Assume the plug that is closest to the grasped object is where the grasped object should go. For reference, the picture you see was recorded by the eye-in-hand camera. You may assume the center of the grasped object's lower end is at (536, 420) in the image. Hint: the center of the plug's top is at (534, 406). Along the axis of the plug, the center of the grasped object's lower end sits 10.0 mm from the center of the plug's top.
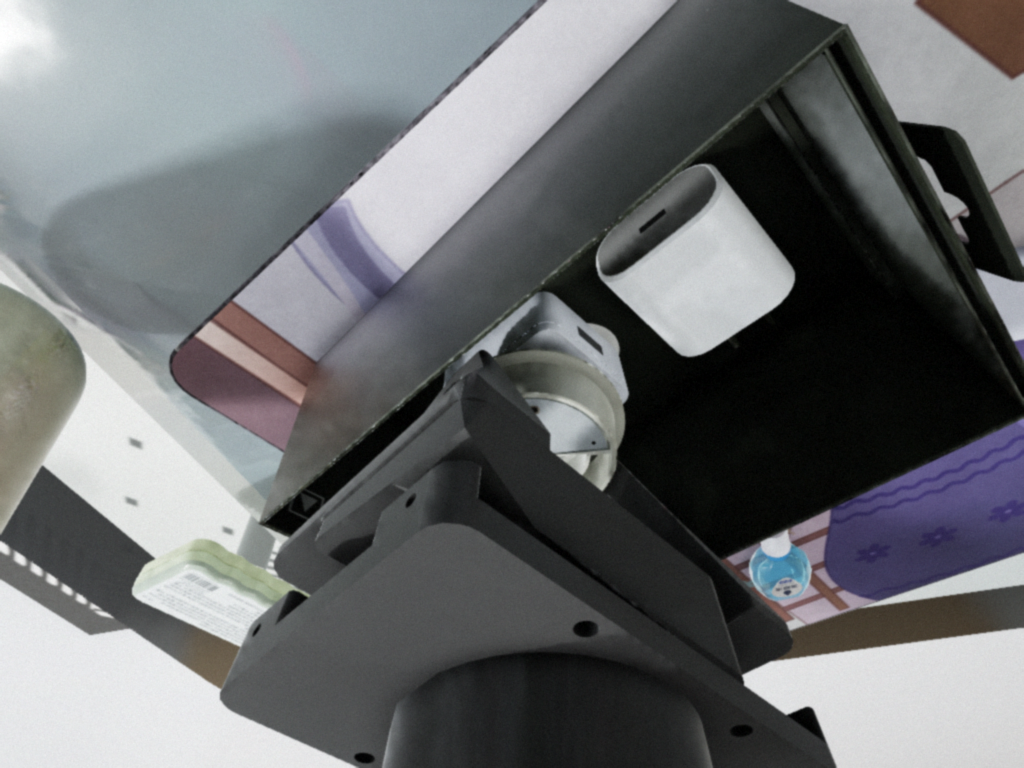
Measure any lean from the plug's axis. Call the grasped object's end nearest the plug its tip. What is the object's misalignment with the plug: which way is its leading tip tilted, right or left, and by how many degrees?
Right, 5 degrees
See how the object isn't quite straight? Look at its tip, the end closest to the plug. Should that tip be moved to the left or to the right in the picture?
Left
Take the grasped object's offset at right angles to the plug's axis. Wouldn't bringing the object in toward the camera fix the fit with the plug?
No
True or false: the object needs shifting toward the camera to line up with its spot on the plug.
False
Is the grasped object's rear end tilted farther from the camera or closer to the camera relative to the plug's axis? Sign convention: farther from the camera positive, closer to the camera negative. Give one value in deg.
-7
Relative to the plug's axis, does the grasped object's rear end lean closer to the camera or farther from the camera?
closer
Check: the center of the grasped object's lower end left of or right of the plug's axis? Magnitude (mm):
right, 0.4 mm
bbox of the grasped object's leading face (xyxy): [450, 347, 624, 483]
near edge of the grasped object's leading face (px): (531, 346)
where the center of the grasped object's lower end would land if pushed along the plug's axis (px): (535, 400)
